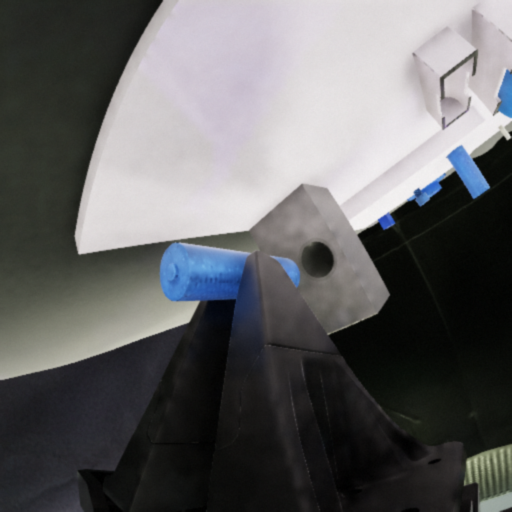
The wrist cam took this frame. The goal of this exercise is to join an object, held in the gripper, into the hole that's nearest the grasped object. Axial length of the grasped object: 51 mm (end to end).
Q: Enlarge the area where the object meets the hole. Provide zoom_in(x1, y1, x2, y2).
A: zoom_in(150, 180, 400, 430)
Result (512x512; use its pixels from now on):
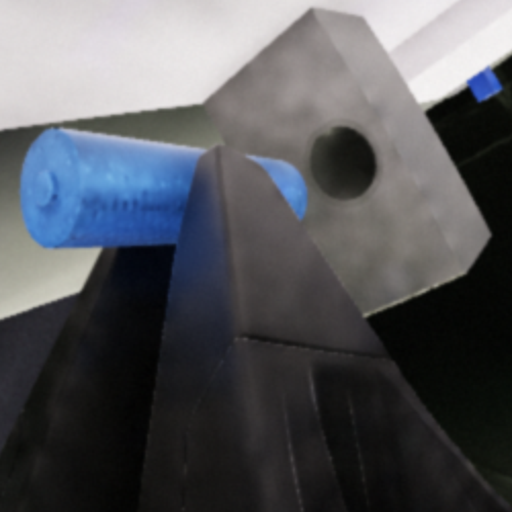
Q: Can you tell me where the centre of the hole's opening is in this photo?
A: (341, 163)
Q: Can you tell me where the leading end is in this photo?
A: (275, 198)
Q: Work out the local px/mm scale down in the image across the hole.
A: 4.6
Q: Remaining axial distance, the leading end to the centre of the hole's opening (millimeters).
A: 22.0 mm
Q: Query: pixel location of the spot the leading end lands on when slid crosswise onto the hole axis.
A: (289, 182)
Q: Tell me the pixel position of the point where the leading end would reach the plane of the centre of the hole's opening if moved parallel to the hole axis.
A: (329, 177)
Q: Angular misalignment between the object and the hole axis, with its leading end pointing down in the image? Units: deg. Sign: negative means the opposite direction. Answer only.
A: 12
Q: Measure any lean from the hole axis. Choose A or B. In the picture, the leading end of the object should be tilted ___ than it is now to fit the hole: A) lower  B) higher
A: B
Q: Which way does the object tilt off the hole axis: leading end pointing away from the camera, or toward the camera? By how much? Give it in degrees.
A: Away, 5°
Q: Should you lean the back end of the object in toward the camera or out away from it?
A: away
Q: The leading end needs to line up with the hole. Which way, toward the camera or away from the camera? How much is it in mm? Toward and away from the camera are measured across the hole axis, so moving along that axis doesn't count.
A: Toward, 4.1 mm
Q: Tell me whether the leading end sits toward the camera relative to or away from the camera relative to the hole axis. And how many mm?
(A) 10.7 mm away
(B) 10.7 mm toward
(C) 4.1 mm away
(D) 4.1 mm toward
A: C
